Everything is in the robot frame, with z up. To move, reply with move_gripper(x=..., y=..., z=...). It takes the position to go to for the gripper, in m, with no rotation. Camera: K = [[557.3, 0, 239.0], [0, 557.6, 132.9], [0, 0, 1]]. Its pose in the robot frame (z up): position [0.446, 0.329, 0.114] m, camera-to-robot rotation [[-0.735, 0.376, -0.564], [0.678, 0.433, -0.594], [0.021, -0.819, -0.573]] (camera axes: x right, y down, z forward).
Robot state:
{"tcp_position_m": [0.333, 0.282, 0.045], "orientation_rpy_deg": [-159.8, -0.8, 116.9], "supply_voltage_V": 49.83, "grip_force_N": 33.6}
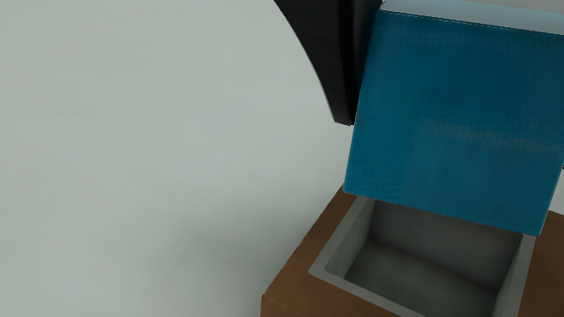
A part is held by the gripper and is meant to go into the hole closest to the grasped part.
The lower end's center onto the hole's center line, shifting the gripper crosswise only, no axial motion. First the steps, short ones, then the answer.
Now at [0.333, 0.282, 0.045]
Move by [0.000, 0.003, 0.000]
x: 0.333 + 0.000 = 0.333
y: 0.282 + 0.003 = 0.285
z: 0.045 + 0.000 = 0.045
So: move_gripper(x=0.333, y=0.285, z=0.045)
